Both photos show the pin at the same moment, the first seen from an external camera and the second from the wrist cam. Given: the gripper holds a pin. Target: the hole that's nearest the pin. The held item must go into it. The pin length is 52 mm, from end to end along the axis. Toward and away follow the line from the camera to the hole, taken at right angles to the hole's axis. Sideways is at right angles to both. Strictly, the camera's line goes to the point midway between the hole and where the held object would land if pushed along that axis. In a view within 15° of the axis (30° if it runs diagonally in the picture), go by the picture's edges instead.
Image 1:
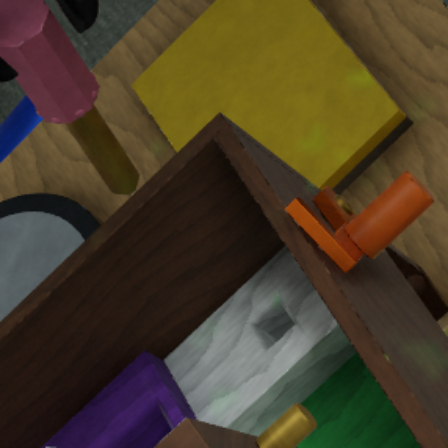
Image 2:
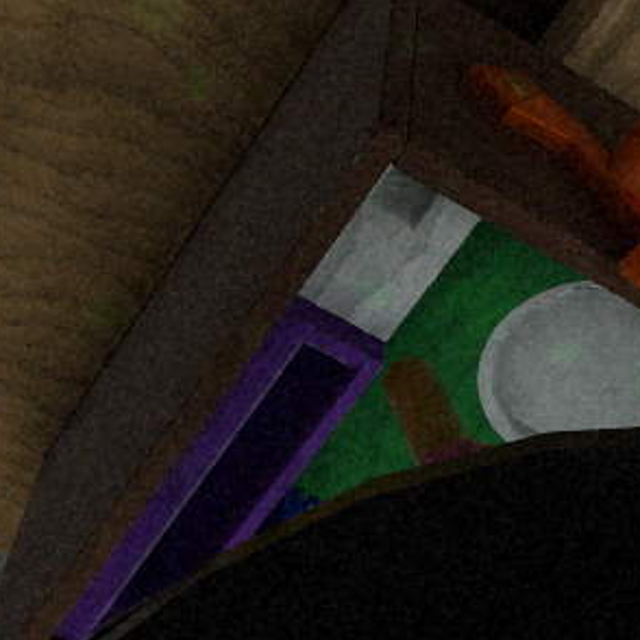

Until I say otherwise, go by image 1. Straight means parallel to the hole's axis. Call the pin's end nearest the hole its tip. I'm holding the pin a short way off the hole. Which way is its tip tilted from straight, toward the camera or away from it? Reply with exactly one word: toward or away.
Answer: away

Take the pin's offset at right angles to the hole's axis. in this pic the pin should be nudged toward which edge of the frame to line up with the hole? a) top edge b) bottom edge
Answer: b

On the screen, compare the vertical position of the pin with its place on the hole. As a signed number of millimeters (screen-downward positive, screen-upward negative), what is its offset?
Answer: -5.8 mm

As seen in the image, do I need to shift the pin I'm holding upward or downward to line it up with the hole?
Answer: downward

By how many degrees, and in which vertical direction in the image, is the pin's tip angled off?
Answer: 13° down
